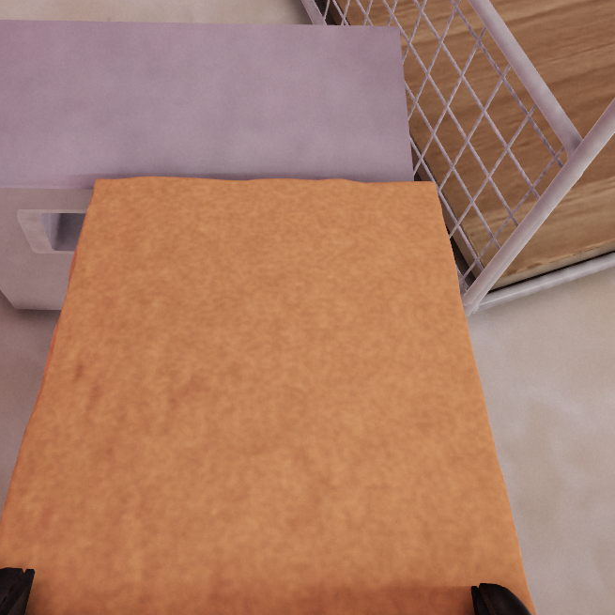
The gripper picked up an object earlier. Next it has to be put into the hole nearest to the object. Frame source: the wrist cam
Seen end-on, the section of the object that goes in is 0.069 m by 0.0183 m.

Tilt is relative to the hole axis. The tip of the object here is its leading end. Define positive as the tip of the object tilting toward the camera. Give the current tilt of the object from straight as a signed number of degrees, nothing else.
-15.3
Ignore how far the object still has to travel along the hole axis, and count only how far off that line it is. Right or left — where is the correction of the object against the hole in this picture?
Left
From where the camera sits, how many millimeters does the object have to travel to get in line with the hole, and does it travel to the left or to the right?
16.2 mm, to the left
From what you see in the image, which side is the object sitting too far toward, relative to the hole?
The right
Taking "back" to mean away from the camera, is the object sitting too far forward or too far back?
too far forward
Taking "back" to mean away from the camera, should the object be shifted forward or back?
back
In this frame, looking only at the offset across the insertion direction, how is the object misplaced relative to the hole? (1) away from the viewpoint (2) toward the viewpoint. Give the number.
2
